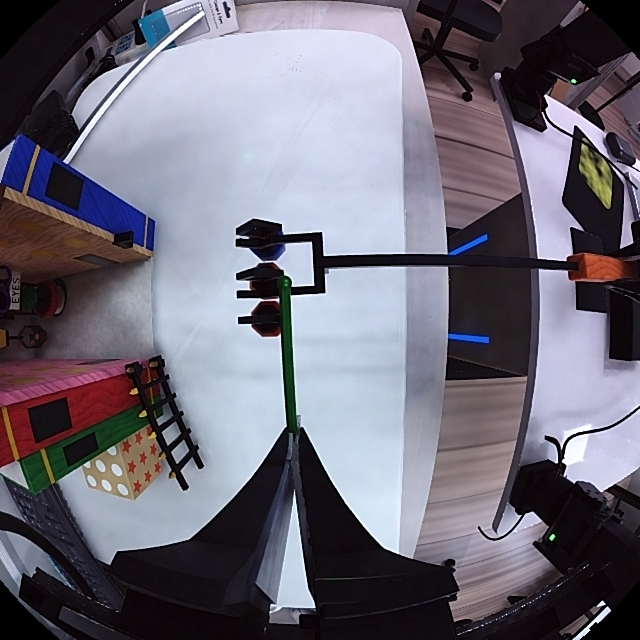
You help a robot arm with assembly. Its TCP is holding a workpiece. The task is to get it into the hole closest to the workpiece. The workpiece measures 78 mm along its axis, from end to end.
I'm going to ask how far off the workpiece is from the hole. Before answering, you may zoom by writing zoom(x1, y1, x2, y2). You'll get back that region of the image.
zoom(230, 250, 360, 380)
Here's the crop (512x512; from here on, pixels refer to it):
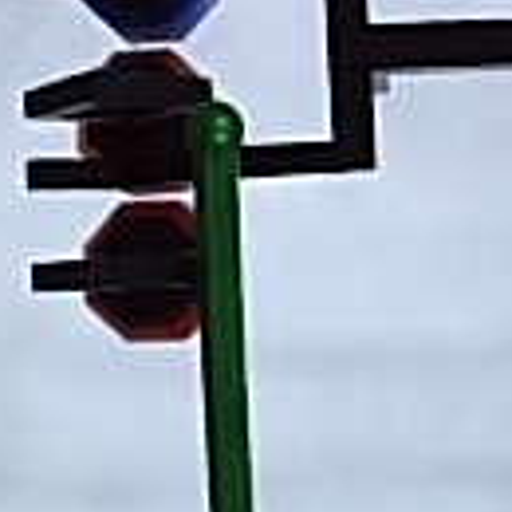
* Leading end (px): [213, 99]
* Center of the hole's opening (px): [116, 112]
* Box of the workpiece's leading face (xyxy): [187, 97, 240, 102]
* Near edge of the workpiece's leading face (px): [214, 97]
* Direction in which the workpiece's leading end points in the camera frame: [-0.03, -1.00, -0.08]
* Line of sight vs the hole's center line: 82°
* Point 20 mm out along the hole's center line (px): [126, 316]
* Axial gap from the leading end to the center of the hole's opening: 0.6 mm
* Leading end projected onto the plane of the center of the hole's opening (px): [213, 92]
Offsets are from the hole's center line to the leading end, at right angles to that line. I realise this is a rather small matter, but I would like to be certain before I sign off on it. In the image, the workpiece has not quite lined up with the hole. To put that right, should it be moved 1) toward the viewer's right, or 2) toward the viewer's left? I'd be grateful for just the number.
2
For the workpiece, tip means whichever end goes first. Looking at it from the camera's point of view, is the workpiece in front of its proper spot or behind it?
front
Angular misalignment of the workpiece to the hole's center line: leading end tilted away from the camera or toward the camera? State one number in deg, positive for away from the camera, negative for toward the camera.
-4
